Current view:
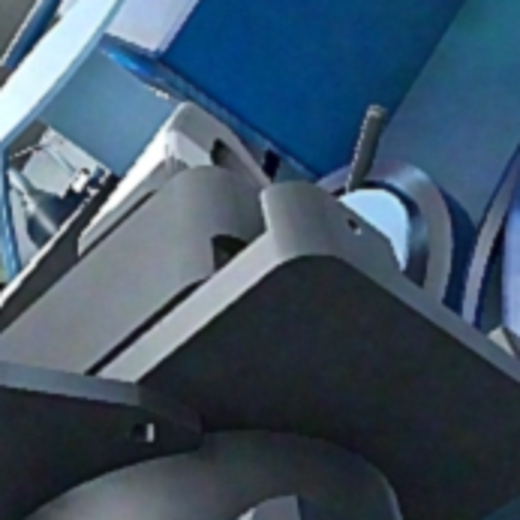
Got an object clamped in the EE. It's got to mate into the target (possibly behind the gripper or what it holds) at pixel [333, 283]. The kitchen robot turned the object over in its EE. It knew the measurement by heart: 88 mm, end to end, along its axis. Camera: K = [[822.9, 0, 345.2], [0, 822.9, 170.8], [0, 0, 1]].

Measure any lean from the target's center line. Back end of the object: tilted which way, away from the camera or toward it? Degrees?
Away from the camera, 9.0°
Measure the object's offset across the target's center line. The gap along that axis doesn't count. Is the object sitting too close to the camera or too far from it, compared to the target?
Too close
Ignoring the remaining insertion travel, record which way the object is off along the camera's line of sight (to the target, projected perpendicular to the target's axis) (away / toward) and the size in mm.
Toward, 5.8 mm
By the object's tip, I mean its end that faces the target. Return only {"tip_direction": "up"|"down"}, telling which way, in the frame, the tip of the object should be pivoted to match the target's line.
{"tip_direction": "up"}
